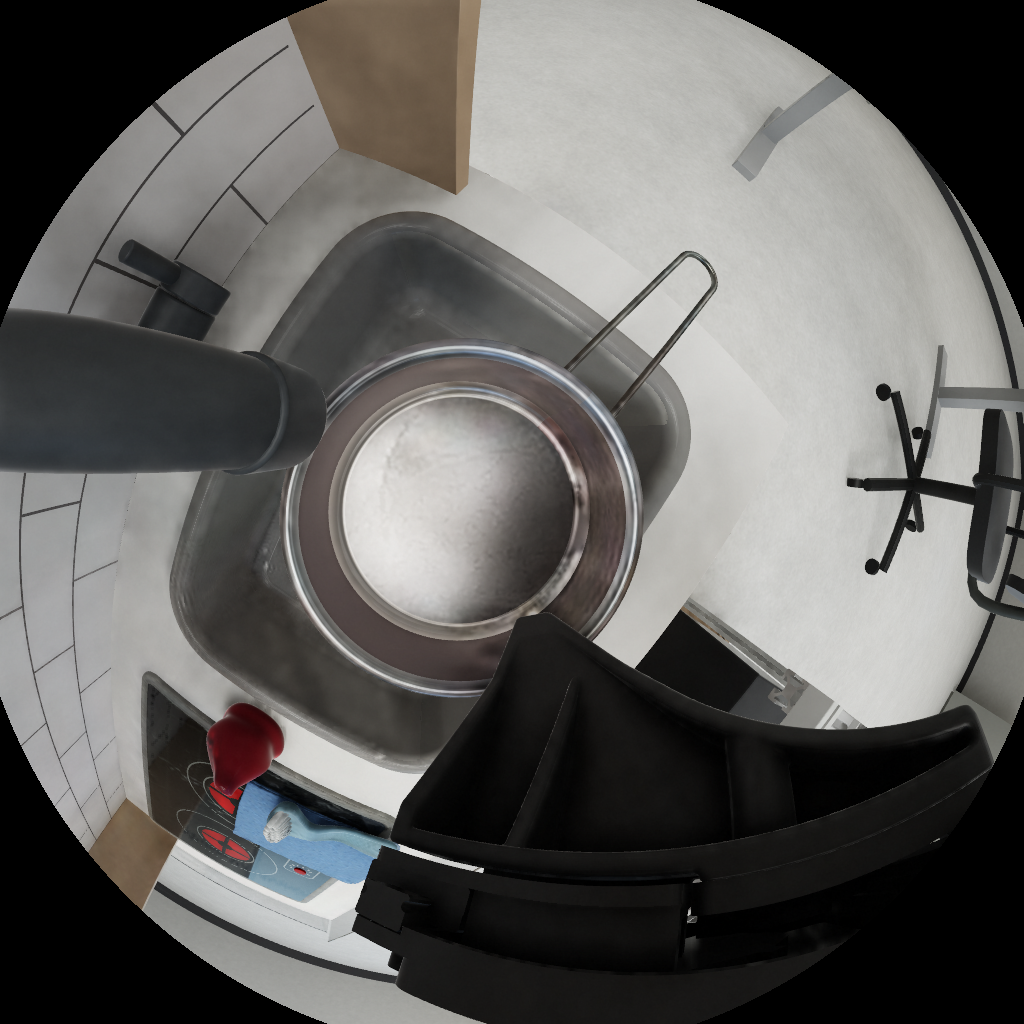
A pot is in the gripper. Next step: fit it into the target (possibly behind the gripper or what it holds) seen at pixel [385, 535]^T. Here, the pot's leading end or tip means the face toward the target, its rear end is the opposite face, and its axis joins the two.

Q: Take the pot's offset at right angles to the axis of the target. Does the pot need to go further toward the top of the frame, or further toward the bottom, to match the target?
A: Further toward the bottom

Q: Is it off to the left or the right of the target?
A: right

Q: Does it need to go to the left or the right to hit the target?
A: left

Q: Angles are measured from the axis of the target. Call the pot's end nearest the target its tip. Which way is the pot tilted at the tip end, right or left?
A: Left

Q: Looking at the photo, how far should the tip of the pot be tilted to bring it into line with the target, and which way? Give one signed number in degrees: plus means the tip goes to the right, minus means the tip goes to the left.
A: 4°
